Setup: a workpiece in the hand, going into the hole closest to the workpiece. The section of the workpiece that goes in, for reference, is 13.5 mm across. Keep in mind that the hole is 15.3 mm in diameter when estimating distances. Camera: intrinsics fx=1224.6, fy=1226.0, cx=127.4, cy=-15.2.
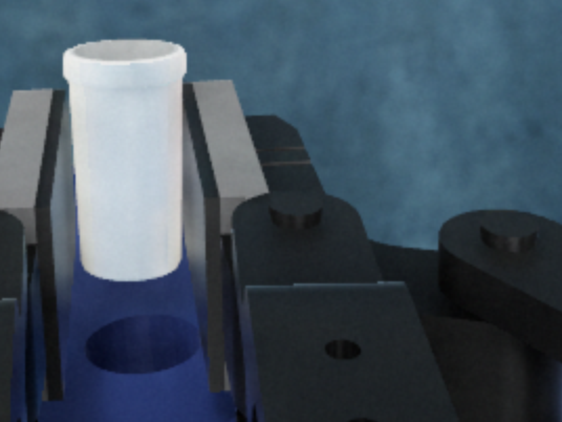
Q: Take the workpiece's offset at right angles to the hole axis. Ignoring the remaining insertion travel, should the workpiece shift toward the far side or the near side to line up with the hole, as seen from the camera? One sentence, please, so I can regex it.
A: It should shift toward the far side.
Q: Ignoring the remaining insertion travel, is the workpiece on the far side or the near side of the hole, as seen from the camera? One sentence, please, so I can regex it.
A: It is on the near side.
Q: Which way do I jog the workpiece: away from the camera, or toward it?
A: away
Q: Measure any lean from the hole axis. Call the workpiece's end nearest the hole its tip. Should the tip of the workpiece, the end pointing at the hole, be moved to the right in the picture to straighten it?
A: Yes
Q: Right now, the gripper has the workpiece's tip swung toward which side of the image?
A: Left
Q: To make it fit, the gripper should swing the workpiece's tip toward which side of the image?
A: Right
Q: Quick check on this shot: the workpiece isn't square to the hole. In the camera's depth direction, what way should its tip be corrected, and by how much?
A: Away from the camera, 4°
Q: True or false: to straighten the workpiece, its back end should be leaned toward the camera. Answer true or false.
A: true
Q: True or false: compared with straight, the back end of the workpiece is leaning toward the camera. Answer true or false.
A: false
